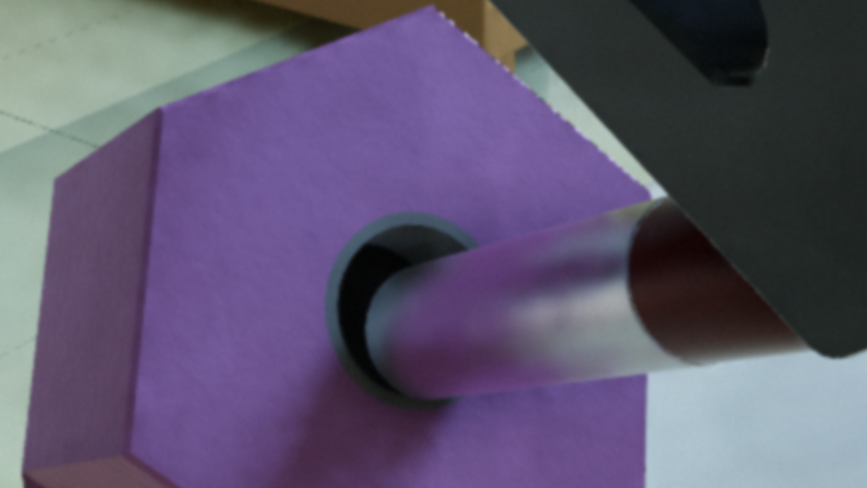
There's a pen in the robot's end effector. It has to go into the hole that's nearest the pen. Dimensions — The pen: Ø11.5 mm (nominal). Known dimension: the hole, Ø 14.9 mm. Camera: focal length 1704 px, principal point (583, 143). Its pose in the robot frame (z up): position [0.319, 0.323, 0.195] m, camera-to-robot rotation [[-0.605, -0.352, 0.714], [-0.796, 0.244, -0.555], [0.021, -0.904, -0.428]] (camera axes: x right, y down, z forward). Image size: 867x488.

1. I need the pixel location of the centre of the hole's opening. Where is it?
(417, 309)
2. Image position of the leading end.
(424, 332)
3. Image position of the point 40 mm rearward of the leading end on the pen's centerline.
(688, 280)
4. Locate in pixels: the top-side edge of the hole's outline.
(397, 226)
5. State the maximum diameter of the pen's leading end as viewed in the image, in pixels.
134 px
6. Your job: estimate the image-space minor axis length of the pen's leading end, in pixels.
120 px
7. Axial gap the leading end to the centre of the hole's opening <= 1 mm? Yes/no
Yes
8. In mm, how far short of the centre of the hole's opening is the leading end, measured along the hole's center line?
0.2 mm
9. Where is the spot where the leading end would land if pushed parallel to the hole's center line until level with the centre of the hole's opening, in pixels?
(423, 332)
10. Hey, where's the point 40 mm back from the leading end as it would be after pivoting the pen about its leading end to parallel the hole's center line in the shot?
(689, 268)
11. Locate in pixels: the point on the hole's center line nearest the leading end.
(418, 309)
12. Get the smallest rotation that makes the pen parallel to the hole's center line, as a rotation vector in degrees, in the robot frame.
[0, 1, 0]
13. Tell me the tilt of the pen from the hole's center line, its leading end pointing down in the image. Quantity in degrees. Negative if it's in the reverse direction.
-1
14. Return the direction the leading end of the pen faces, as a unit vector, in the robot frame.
[0.85, -0.01, -0.53]
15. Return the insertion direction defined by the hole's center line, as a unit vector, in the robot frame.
[0.84, 0.00, -0.55]
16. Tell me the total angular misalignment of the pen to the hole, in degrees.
1°
